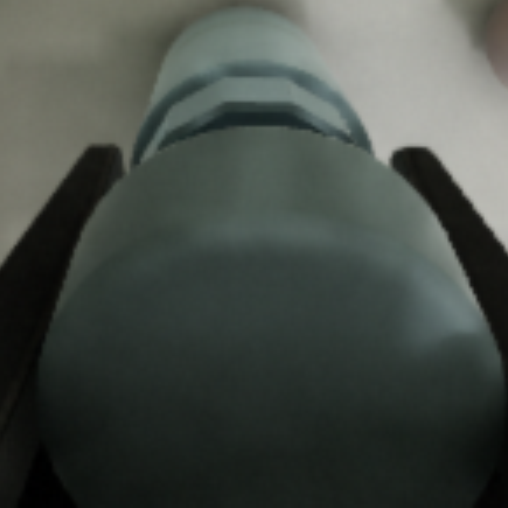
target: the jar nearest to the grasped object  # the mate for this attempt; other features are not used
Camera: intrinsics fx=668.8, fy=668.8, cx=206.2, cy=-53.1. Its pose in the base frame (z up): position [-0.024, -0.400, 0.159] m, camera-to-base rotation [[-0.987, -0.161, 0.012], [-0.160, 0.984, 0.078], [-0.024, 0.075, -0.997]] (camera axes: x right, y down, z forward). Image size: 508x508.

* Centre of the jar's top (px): (257, 225)
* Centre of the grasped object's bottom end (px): (261, 291)
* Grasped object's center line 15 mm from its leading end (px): (268, 416)
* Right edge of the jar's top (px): (386, 214)
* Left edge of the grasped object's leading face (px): (76, 302)
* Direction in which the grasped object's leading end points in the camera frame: [0.04, -0.25, 0.97]
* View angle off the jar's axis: 27.0 degrees

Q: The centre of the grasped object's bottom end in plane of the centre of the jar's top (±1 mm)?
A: No
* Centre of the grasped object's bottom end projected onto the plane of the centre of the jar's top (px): (253, 210)
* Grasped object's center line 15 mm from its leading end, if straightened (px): (271, 391)

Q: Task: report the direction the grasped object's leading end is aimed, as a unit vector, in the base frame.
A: [0.01, -0.17, -0.99]

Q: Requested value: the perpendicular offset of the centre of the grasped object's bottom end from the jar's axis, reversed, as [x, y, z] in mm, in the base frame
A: [-0.9, 2.1, 0.0]

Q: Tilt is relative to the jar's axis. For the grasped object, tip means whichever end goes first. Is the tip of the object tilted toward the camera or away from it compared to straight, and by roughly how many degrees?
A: Toward the camera, 9.7°

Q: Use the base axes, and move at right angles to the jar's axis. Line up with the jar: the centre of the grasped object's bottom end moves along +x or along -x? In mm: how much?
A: -x, 0.9 mm

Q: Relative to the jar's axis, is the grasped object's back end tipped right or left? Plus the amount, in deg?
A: Left, 2.0 degrees

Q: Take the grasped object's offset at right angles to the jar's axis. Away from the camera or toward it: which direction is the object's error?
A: Toward the camera.

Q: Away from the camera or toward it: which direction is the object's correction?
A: Away from the camera.

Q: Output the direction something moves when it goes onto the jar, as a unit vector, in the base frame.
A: [0.00, 0.00, -1.00]
